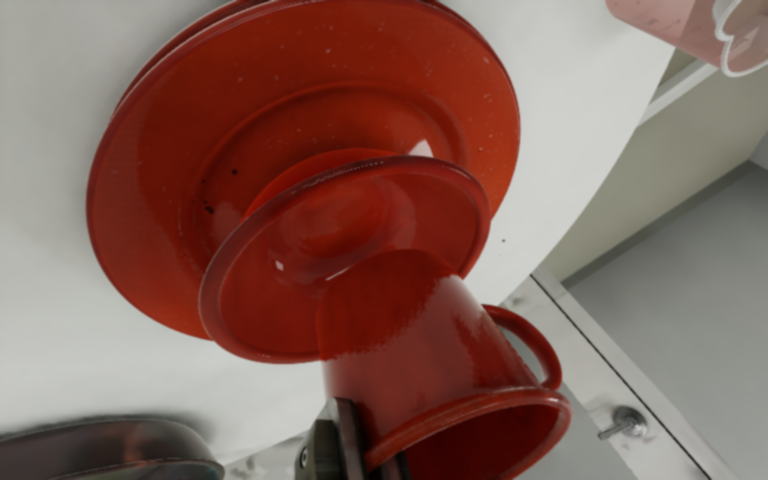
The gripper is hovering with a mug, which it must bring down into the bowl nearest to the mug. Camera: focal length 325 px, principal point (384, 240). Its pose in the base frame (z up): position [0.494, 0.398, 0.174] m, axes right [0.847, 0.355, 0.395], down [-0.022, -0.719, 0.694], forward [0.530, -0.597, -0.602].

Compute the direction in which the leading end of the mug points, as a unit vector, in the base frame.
[0.18, -0.16, -0.97]
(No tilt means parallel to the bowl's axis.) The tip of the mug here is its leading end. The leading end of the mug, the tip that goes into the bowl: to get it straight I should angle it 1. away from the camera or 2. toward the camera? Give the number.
2
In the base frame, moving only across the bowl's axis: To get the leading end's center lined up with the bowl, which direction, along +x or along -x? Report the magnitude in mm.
-x, 5.7 mm
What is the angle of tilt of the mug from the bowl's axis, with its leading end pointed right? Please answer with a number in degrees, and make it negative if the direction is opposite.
3
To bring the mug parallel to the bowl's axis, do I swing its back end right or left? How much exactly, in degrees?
Right, 3 degrees
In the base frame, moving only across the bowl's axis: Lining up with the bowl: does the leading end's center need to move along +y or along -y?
-y
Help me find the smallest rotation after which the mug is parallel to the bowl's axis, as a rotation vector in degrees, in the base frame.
[9, 11, 0]
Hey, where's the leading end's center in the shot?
(389, 305)
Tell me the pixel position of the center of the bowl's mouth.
(366, 285)
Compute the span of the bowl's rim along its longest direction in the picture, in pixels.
281 px
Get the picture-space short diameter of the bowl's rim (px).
154 px
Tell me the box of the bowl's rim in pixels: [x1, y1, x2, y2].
[219, 173, 482, 357]
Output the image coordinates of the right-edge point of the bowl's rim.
(482, 228)
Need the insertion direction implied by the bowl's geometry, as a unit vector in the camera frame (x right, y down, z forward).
[-0.39, -0.69, 0.60]
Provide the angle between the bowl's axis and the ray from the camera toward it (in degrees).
59 degrees
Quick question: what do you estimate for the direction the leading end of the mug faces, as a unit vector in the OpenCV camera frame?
[-0.28, -0.57, 0.77]
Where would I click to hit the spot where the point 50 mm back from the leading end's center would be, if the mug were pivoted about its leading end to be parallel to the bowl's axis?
(434, 396)
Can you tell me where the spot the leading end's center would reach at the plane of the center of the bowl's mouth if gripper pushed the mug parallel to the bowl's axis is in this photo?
(377, 281)
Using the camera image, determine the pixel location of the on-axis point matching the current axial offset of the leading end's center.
(378, 310)
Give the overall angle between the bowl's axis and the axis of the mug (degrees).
14 degrees
